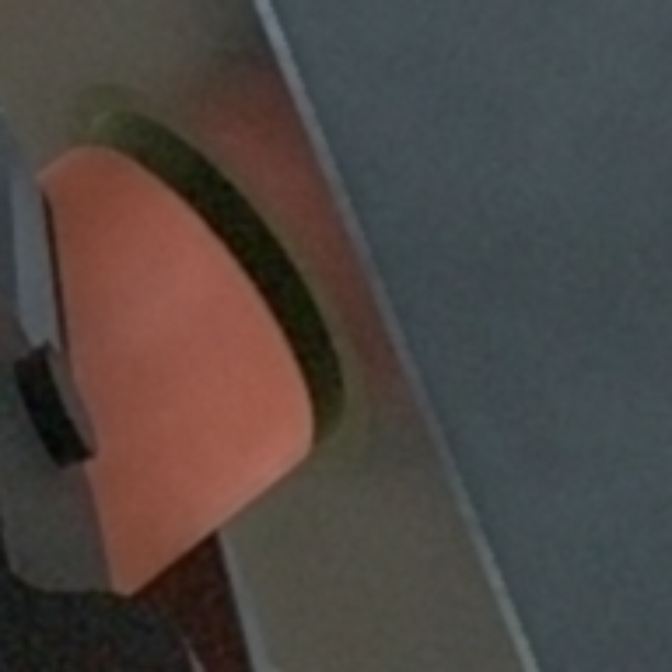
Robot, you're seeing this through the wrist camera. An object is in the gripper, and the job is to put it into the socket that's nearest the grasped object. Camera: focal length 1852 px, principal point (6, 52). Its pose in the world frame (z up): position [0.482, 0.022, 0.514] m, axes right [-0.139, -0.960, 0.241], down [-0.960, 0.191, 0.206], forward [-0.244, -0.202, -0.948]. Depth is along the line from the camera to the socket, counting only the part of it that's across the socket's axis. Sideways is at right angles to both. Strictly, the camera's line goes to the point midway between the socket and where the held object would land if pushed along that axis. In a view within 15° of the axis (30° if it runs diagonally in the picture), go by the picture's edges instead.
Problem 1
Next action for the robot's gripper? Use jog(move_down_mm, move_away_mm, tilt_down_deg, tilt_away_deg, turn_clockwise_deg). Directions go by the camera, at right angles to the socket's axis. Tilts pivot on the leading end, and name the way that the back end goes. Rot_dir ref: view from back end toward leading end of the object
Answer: jog(-0.4, 1.6, -1, -2, 0)

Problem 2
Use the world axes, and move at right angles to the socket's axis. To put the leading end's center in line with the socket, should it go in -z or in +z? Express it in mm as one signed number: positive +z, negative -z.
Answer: -2

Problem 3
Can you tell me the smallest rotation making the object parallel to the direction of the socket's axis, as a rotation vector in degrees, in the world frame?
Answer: [1, 1, -2]

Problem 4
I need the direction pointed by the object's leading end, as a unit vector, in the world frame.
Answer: [0.31, -0.92, -0.22]

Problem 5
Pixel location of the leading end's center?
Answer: (184, 302)

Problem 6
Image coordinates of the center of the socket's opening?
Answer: (207, 278)

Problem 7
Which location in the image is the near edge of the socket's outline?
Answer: (272, 231)

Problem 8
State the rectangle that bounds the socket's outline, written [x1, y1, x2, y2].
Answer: [85, 111, 344, 443]

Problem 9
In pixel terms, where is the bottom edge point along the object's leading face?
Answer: (300, 459)

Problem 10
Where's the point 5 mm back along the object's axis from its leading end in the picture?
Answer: (126, 345)

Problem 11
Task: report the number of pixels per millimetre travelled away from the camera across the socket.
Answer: 5.5

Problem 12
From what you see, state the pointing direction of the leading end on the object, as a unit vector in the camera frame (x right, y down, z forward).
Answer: [0.79, -0.52, 0.32]

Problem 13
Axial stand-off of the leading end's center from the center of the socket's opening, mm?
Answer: 3 mm

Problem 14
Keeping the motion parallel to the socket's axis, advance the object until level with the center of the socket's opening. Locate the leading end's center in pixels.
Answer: (218, 278)
